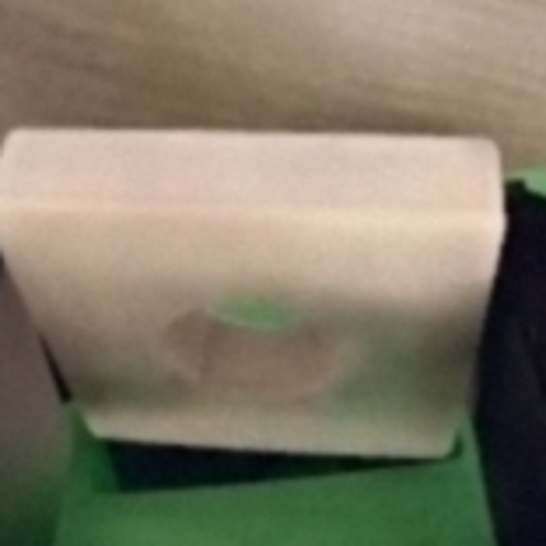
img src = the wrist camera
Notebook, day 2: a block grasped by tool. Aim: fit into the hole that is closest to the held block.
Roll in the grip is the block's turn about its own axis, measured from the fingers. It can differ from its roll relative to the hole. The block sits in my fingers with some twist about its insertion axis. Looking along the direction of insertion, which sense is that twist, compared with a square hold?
Clockwise

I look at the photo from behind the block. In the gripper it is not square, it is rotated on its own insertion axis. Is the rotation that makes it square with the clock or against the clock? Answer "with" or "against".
against

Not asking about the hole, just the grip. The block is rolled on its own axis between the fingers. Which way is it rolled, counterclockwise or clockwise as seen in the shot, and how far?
Clockwise, 10°

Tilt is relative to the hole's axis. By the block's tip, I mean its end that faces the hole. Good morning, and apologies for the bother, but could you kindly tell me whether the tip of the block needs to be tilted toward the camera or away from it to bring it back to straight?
Toward

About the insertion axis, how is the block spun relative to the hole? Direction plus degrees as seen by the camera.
CW 10°

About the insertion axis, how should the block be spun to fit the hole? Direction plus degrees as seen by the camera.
CCW 10°
